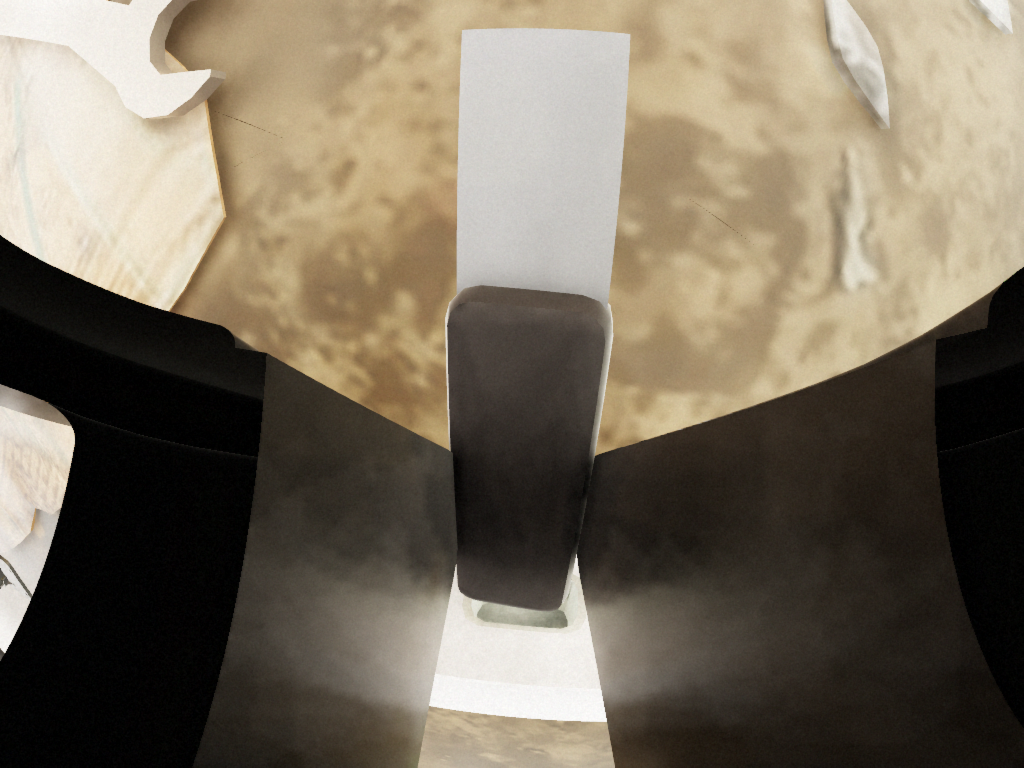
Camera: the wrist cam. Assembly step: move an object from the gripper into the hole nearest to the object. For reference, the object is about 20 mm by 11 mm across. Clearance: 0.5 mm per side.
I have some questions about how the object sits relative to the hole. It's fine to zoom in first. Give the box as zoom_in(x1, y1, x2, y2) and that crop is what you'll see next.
zoom_in(110, 178, 700, 768)
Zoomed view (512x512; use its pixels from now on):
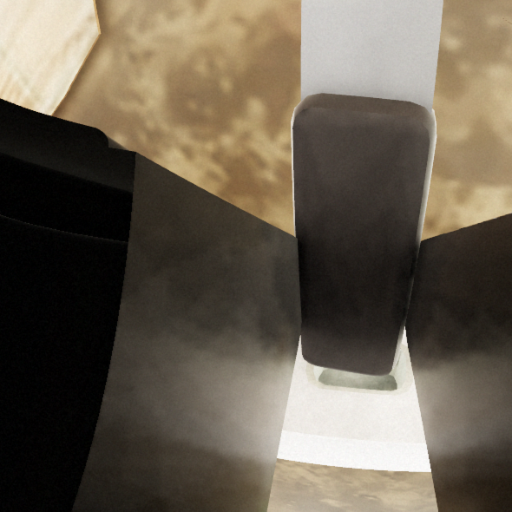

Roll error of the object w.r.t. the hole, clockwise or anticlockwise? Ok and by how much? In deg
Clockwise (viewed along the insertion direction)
clockwise, 5°

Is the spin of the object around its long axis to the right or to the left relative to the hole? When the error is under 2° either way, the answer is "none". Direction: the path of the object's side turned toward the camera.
left

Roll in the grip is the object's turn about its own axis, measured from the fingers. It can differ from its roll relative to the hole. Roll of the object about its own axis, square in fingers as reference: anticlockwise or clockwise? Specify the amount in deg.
clockwise, 10°

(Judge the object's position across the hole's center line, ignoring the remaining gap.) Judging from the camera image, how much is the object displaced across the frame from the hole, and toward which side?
2.5 mm toward the left

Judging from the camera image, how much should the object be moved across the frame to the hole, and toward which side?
2.5 mm toward the right

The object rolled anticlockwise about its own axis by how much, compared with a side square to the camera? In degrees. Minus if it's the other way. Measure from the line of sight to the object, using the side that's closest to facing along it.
-7

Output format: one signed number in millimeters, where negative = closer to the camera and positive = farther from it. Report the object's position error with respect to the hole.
-1.9

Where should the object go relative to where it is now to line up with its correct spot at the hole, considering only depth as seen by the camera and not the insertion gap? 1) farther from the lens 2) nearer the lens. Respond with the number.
1

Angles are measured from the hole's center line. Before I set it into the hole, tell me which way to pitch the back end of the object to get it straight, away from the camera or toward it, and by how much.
Toward the camera by 10°

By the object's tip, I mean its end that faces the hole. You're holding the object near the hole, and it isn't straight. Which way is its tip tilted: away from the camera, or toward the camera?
toward

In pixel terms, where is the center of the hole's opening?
(360, 365)

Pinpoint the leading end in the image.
(349, 357)

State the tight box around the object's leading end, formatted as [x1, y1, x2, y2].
[306, 335, 392, 379]

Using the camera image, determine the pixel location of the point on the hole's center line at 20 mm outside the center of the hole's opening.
(366, 321)

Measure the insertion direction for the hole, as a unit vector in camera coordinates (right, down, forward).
[-0.03, 0.78, 0.62]

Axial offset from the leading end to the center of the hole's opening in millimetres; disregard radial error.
7.6 mm

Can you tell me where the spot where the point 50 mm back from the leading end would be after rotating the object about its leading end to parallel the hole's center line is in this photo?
(363, 168)

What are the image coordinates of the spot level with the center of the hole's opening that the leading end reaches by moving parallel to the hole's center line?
(348, 371)
